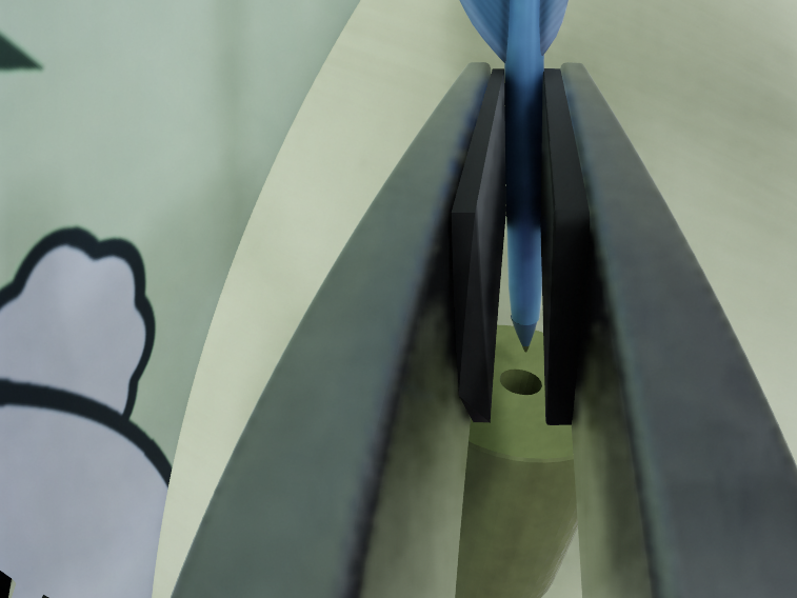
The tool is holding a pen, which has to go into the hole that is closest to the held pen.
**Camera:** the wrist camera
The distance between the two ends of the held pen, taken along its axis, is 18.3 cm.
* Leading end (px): [525, 351]
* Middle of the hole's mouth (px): [520, 381]
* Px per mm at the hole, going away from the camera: 2.8
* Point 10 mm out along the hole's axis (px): [530, 342]
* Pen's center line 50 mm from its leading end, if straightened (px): [580, 119]
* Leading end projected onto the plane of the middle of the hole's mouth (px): [521, 368]

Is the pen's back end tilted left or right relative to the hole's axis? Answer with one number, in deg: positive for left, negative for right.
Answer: 12

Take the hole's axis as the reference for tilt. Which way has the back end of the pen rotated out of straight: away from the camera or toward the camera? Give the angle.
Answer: Toward the camera, 6°

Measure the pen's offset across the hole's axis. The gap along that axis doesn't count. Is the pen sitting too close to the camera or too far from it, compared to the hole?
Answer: Too far

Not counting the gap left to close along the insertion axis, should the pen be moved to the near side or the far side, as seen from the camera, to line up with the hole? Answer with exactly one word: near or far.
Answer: near
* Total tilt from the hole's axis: 13°
